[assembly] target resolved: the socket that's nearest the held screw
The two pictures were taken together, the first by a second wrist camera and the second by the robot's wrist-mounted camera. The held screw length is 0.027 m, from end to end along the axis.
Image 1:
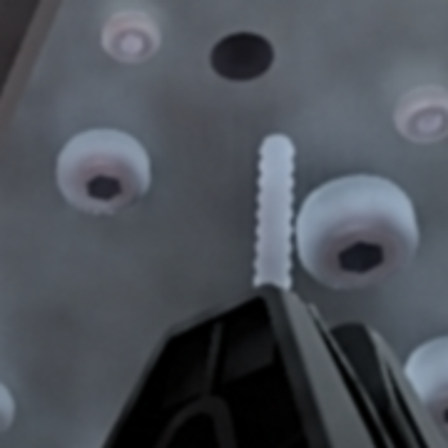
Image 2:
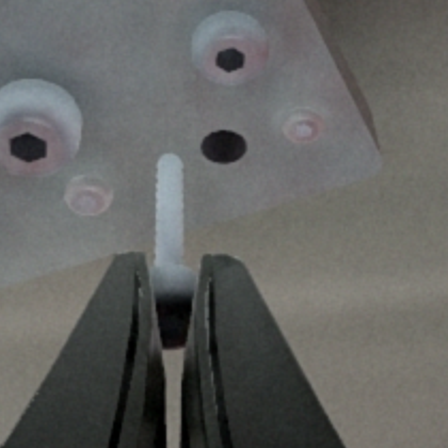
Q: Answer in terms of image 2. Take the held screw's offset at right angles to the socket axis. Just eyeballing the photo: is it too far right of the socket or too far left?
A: It's too far left.

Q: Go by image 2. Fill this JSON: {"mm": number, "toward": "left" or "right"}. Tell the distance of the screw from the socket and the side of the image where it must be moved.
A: {"mm": 7.0, "toward": "right"}

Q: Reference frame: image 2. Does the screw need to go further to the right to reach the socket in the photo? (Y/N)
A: Y

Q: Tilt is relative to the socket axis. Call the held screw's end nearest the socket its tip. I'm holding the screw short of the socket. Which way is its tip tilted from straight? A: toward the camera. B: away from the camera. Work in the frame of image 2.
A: B

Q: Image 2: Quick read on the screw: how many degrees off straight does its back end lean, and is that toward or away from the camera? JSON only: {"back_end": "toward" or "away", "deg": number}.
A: {"back_end": "toward", "deg": 9}

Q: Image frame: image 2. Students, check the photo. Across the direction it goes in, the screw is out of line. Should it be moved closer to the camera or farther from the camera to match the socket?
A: Farther

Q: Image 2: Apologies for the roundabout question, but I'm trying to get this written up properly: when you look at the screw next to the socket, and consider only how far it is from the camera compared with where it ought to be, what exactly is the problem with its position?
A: It's too close to the camera

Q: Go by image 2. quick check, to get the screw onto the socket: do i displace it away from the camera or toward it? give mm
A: away from the camera, 2.5 mm
